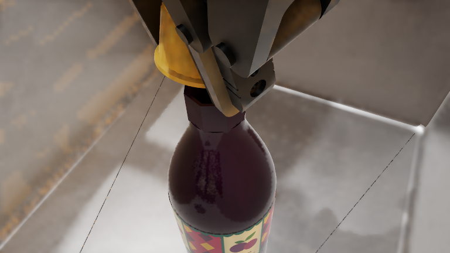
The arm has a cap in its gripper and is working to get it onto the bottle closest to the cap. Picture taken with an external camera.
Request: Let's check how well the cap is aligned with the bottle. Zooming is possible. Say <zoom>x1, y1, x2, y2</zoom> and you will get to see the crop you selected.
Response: <zoom>90, 20, 270, 200</zoom>
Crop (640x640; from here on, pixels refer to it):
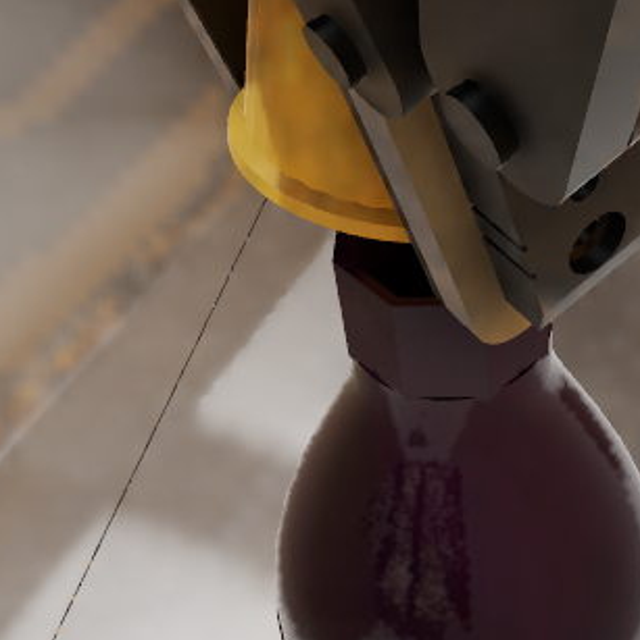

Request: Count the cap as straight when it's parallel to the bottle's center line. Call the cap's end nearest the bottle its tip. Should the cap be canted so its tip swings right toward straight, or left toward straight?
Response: Right

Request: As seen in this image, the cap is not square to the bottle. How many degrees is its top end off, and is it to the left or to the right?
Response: 12.0 degrees, to the right

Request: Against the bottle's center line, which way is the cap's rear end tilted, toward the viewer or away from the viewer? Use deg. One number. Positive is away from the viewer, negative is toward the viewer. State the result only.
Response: 7.3

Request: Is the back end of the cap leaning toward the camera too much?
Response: No

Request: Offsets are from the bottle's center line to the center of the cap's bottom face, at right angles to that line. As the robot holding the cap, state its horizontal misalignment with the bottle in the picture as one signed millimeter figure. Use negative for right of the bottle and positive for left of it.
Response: +4.5 mm

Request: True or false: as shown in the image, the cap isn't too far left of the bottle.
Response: False

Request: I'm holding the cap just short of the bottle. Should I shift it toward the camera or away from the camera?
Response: I should shift it away from the camera.
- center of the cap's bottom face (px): x=392, y=147
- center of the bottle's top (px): x=441, y=228
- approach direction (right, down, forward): [0.03, 0.64, 0.77]
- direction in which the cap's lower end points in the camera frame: [-0.16, 0.74, 0.66]
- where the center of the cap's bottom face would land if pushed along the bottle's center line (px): x=404, y=256
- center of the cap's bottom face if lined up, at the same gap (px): x=433, y=119
